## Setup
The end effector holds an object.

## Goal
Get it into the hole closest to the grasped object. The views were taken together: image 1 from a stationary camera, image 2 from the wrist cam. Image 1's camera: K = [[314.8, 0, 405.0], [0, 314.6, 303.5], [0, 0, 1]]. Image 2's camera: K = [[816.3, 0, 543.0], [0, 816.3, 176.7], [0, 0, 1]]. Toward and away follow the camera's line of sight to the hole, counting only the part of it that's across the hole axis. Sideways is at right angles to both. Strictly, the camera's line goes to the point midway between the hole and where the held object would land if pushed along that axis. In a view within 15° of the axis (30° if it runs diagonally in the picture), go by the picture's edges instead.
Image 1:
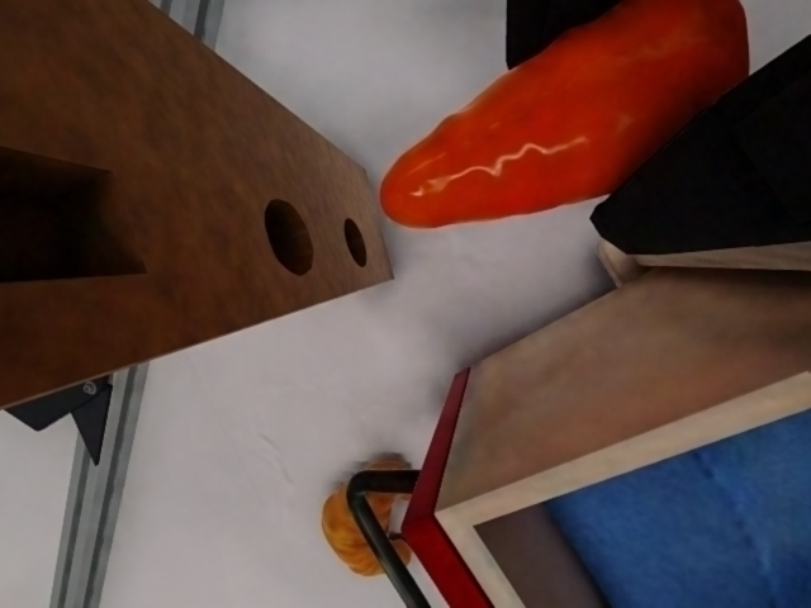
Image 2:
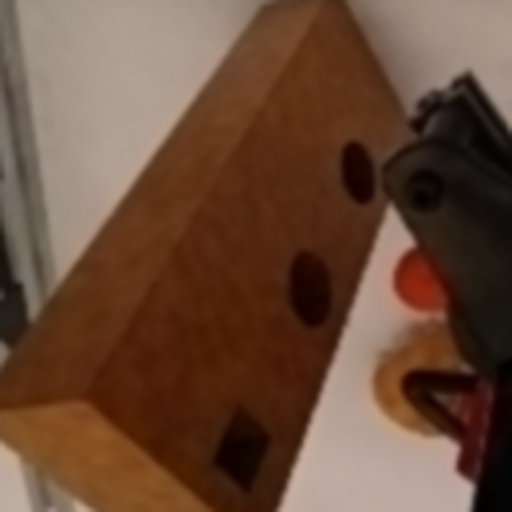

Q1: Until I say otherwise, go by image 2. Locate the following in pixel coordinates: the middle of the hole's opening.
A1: [310, 288]
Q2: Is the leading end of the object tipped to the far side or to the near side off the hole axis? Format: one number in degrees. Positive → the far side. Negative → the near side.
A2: -0.1
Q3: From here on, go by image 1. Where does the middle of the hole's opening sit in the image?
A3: [291, 237]
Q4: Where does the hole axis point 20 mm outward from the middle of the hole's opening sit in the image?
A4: [367, 212]
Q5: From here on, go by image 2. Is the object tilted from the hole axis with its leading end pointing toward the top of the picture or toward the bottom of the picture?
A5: down
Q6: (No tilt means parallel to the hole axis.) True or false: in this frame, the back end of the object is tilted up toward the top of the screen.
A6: True
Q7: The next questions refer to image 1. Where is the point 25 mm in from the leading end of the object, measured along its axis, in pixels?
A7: [497, 158]
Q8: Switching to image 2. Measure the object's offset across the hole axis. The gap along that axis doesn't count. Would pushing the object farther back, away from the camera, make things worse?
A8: No
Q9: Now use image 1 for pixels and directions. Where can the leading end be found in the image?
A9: [382, 207]
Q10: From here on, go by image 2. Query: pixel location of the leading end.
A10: [397, 289]
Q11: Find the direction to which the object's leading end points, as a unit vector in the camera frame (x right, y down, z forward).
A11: [-0.91, 0.33, 0.27]
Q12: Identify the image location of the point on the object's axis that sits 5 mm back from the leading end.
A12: [415, 282]
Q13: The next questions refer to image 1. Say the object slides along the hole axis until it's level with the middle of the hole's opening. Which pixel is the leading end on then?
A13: [282, 239]
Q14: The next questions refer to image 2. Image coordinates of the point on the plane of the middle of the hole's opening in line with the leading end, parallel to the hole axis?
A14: [306, 303]
